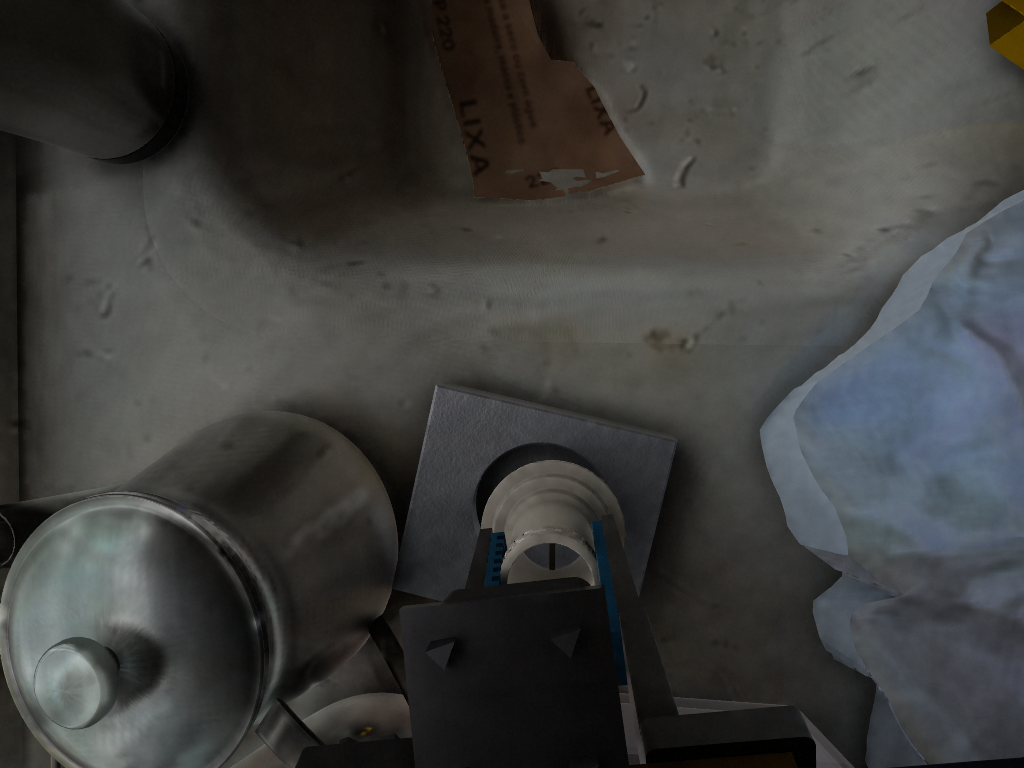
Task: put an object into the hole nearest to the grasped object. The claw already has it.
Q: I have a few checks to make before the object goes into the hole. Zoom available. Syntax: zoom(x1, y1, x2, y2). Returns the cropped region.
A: zoom(420, 340, 730, 650)
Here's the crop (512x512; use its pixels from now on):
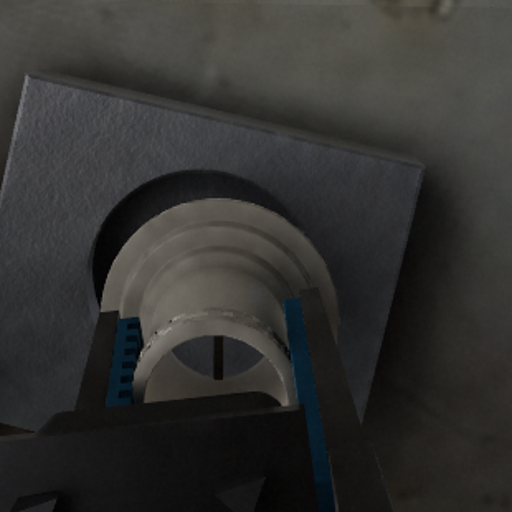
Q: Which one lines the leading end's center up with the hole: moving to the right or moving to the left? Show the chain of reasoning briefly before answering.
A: Leading end at (219, 315), hole at (200, 284)
Gap along the axis ≈ 21.9 mm
Pushed straight in, it lands at (220, 288)
Its miss has a component of 20.3 px to the right
Scale that way ≈ 4.26 px/mm
Offset = 20.3 / 4.26 = 4.8 mm
So: left
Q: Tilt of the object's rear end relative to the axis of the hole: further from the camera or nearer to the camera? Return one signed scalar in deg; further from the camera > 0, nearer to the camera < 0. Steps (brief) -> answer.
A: Leading end at (219, 315)
30 mm back along its center line: (217, 360)
If it were straight, that would be at (216, 362)
The difference has a component of 2.4 px nearer to the camera
At about 5.27 px/mm, that's 2.4 / 5.27 = 0.5 mm
Its rear end leans asin(0.5 / 30) = 1° that way, so its leading end points further from the camera
So: -1
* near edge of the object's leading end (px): (230, 198)
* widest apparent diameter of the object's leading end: 238 px
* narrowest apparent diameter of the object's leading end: 231 px
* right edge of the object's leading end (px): (338, 329)
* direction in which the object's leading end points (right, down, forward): [0.08, -0.04, 1.00]
